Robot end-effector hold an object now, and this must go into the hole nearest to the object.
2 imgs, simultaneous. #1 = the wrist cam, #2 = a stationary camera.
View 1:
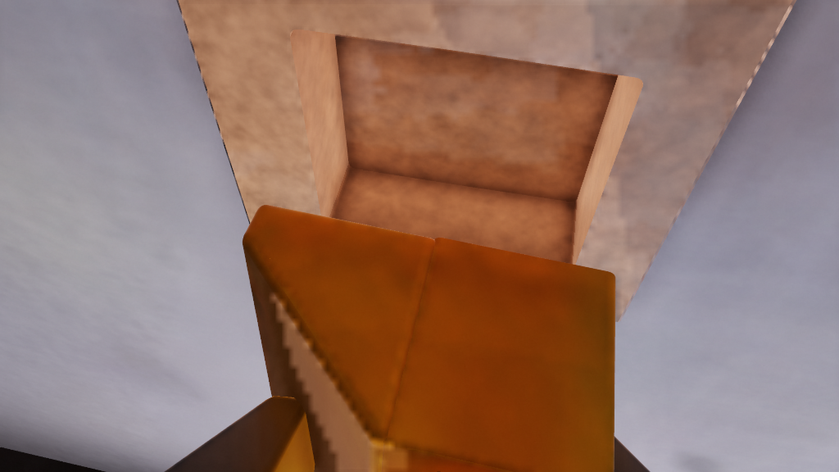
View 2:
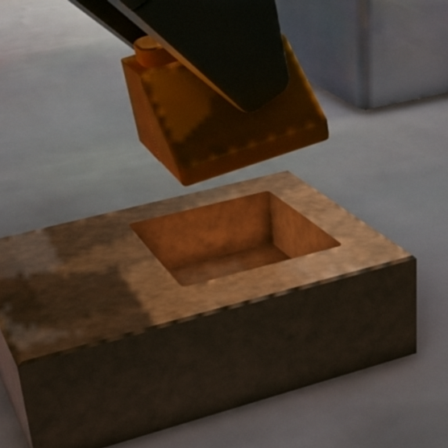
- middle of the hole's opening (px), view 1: (452, 173)
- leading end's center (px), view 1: (420, 336)
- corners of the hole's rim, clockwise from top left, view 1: (288, 27), (646, 77), (570, 278), (324, 236)
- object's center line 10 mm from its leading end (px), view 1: (399, 422)
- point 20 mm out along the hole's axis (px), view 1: (420, 314)
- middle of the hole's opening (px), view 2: (229, 234)
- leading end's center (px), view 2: (229, 140)
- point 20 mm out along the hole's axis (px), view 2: (222, 148)
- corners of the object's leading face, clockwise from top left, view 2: (137, 140), (268, 98), (331, 139), (183, 188)
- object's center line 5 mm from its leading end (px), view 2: (225, 118)
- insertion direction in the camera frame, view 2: [0.10, 0.91, 0.41]
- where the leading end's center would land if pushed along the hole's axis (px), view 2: (237, 231)
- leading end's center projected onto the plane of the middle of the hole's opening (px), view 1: (454, 184)

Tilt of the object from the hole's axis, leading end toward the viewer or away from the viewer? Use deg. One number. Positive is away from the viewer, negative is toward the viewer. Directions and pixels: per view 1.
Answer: 6.5

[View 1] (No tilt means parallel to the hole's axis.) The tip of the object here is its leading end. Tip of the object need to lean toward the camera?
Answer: Yes

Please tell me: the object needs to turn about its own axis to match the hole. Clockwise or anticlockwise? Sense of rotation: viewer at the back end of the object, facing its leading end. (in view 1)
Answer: anticlockwise

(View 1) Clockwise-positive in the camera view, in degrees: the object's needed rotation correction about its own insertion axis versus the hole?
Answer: -2.2°

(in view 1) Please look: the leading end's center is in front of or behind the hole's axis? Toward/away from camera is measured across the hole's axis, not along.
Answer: behind

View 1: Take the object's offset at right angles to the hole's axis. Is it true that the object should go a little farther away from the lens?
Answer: No

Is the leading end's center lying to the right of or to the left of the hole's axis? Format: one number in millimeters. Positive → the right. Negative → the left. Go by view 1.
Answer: 1

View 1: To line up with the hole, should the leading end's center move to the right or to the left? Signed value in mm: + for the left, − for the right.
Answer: 1

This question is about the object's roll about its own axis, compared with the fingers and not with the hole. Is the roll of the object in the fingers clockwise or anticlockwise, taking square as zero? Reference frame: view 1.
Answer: clockwise
